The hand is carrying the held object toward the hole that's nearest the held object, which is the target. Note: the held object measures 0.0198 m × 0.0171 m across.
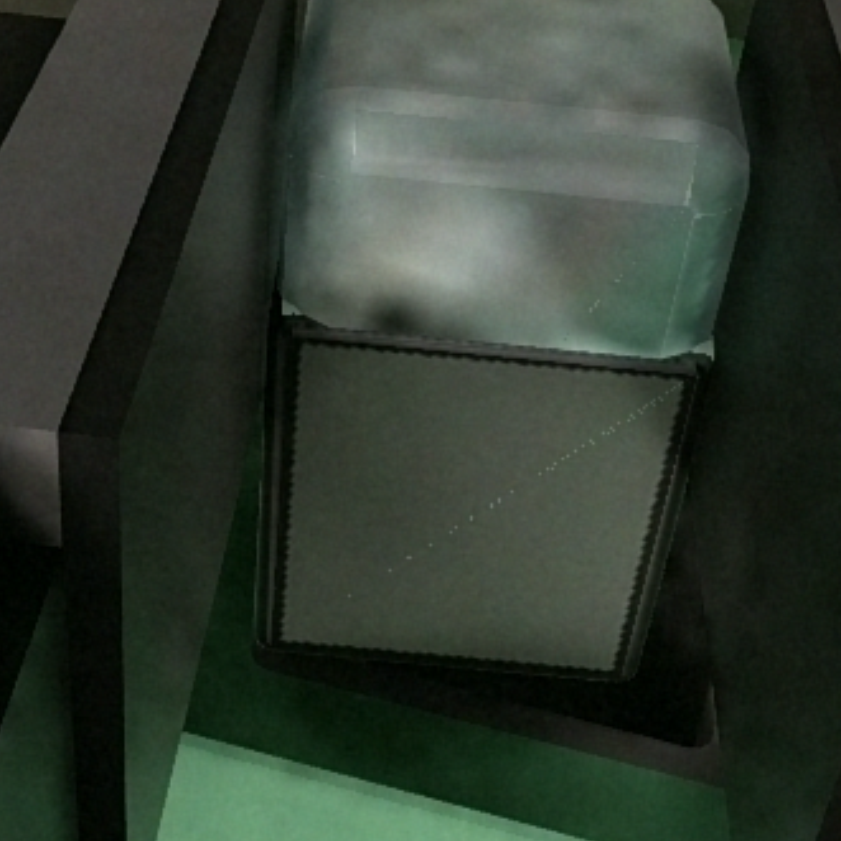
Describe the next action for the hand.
Roll the held object 13° clockwise, as seen from its tail end. Move the held object 0.51 cm to the right and 0.20 cm away from the viewer. Then slide it straight in.
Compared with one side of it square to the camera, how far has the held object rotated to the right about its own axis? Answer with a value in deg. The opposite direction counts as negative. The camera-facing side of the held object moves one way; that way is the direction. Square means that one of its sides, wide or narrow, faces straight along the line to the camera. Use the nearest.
5
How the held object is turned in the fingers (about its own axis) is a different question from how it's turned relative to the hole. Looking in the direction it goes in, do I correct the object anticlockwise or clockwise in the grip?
clockwise
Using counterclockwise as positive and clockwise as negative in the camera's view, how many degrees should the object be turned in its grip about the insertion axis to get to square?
-2°
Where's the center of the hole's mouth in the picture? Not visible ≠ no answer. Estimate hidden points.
(539, 569)
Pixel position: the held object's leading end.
(447, 558)
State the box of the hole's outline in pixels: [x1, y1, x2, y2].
[297, 415, 758, 753]
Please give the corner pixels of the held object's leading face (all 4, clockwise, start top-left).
(281, 439), (620, 471), (636, 692), (250, 657)
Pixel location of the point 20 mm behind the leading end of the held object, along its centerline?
(492, 261)
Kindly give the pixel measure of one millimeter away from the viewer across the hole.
13.0
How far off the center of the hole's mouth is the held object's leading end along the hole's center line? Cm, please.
0.19 cm
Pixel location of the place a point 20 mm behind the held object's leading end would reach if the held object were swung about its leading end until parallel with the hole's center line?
(480, 265)
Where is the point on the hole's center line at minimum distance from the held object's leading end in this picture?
(543, 546)
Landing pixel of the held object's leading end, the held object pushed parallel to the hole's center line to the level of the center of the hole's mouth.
(445, 581)
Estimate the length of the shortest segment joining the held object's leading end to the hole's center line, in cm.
0.55
